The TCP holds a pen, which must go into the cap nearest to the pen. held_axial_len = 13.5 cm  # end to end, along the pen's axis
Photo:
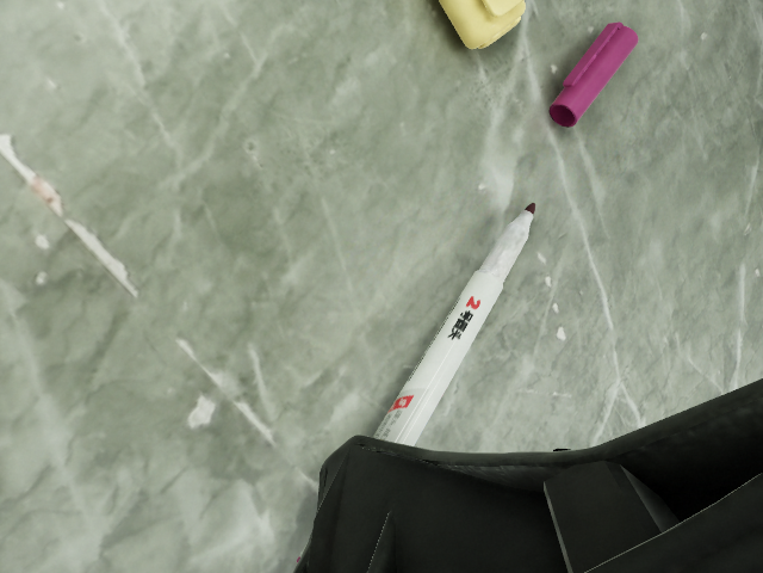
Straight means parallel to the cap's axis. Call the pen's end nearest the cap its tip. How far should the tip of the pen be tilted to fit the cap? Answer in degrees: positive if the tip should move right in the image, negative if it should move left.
+4°

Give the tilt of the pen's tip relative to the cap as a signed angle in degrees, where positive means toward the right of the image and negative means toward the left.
-4°

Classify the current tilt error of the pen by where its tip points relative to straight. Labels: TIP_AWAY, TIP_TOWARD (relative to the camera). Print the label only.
TIP_AWAY

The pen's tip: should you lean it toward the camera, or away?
toward

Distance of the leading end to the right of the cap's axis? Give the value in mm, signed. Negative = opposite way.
10.1

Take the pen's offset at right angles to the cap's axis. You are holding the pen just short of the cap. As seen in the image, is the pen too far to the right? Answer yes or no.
Yes

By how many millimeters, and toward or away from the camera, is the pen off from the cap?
1.1 mm away from the camera.

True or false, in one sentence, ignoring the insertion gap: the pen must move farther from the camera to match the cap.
False, it must not move farther from the camera.
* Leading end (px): (534, 203)
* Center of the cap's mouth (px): (562, 115)
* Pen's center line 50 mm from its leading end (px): (466, 317)
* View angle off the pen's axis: 50°
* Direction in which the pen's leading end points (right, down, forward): [0.52, -0.75, 0.41]
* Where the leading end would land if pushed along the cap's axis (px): (585, 133)
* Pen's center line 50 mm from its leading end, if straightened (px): (448, 319)
